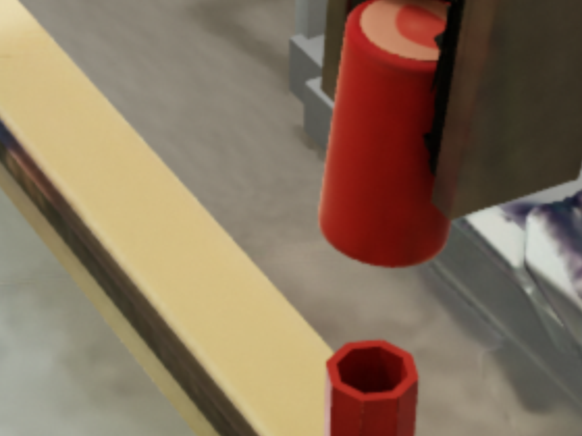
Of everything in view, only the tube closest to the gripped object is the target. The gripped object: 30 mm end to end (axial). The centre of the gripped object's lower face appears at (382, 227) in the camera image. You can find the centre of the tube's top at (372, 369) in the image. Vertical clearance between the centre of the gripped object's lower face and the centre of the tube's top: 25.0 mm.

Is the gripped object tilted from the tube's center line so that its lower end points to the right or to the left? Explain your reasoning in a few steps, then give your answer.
Lower end at (382, 227)
30 mm back along its center line: (418, 28)
If it were straight, that would be at (392, 27)
The difference has a component of 25.8 px to the right
At about 8.47 px/mm, that's 25.8 / 8.47 = 3.0 mm
Its rear end leans asin(3.0 / 30) = 6° that way, so its lower end points to the left
Answer: Left

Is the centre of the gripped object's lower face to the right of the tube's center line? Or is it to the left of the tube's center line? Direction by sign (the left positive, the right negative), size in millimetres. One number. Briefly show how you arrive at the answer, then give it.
Lower end at (382, 227), tube at (372, 369)
Gap along the axis ≈ 25.0 mm
Pushed straight on, it lands at (376, 371)
Its miss has a component of 3.7 px to the right
Scale that way ≈ 7.31 px/mm
Offset = 3.7 / 7.31 = 0.5 mm
Answer: -0.5

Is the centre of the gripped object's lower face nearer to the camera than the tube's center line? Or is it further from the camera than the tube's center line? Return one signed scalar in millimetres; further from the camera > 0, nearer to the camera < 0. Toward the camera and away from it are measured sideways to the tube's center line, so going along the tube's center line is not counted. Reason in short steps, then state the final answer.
Lower end at (382, 227), tube at (372, 369)
Gap along the axis ≈ 25.0 mm
Pushed straight on, it lands at (376, 371)
Its miss has a component of 2.0 px nearer to the camera
Scale that way ≈ 4.89 px/mm
Offset = 2.0 / 4.89 = 0.4 mm
Answer: -0.4
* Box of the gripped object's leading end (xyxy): [317, 187, 447, 269]
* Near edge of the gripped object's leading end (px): (381, 269)
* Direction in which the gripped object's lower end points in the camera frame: [-0.14, 0.73, 0.67]
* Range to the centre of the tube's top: 27.3 cm
